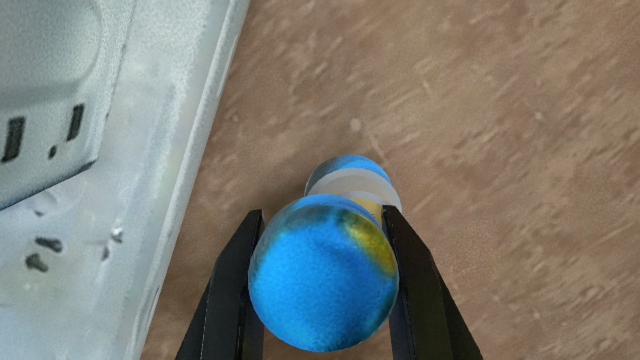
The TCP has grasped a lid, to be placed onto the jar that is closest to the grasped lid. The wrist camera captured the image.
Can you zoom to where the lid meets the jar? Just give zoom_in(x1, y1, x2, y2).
zoom_in(190, 80, 470, 360)
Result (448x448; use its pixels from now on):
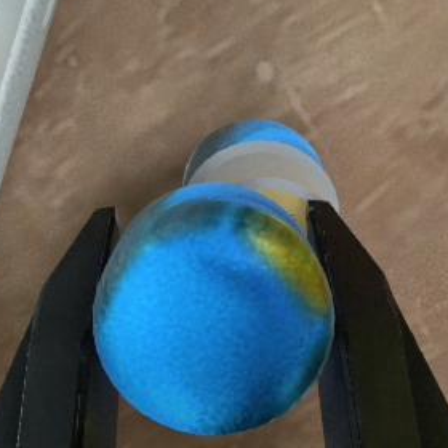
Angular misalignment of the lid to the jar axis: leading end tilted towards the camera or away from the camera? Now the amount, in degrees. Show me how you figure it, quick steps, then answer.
Leading end at (213, 283)
10 mm back along its center line: (213, 305)
If it were straight, that would be at (213, 313)
The difference has a component of 7.6 px towards the camera
At about 6.21 px/mm, that's 7.6 / 6.21 = 1.2 mm
Its tail end leans asin(1.2 / 10) = 7° that way, so its leading end points away from the camera
So: 7° away
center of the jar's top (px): (265, 250)
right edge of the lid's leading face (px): (317, 273)
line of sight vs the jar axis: 23°
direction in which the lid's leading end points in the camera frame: [0.01, -0.14, 0.99]
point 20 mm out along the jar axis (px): (275, 303)
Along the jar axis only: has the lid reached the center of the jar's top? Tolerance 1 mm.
no
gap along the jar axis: 11.7 mm
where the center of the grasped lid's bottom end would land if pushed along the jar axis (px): (213, 254)
